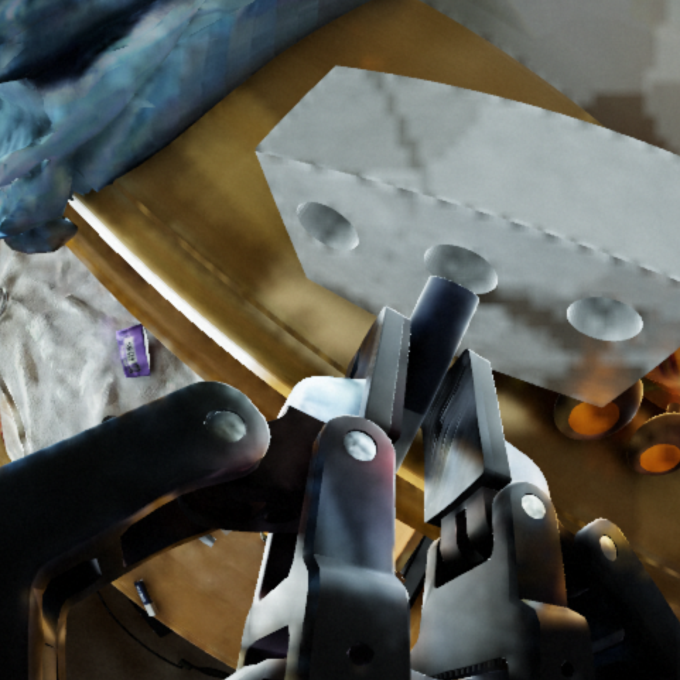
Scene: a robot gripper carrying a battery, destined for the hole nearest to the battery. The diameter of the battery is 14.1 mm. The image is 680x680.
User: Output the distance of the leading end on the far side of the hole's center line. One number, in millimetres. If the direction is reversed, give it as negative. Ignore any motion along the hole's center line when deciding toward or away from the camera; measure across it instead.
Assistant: 2.3
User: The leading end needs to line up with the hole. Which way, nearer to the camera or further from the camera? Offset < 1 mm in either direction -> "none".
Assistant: nearer
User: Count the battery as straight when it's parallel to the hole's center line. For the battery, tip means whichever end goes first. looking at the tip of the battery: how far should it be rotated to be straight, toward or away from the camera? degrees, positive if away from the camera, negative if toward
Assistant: +19°
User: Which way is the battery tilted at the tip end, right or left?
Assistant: Right
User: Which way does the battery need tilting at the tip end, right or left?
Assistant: Left
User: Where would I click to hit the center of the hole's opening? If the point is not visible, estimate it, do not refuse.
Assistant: (460, 270)
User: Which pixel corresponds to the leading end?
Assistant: (455, 287)
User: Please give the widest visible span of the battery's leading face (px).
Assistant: 55 px
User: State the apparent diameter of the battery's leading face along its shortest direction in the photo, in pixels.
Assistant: 11 px
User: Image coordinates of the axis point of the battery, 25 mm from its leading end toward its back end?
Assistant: (413, 376)
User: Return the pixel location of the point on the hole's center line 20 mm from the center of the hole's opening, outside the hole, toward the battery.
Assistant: (431, 337)
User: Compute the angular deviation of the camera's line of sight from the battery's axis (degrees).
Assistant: 79°
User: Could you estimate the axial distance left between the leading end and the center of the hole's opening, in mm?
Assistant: 3.8 mm
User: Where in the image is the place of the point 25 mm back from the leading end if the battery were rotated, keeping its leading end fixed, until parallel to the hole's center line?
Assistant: (417, 373)
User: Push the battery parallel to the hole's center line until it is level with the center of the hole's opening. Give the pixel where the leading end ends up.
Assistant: (460, 275)
